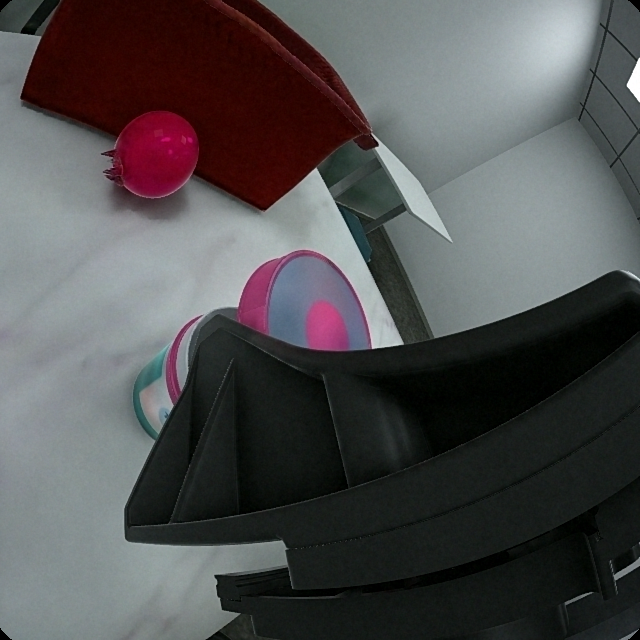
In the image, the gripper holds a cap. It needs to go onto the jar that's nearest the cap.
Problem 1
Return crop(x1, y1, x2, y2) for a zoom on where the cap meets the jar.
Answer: crop(100, 210, 440, 550)
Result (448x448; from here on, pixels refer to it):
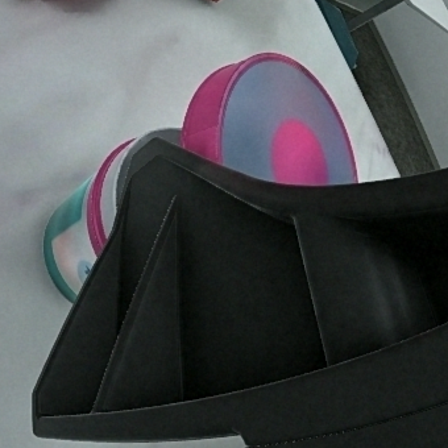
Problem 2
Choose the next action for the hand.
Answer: Tilt the cap's tail end 10° up in the image, pivoting on its leading end. Move the cap 1 mm towards the camera. Then push it straight on.
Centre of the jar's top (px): (194, 209)
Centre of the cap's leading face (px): (270, 173)
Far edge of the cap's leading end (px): (323, 149)
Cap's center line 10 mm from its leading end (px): (296, 167)
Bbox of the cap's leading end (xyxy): [179, 63, 331, 290]
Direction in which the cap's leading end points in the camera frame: [-0.80, 0.22, 0.56]
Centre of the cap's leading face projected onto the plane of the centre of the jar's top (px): (196, 208)
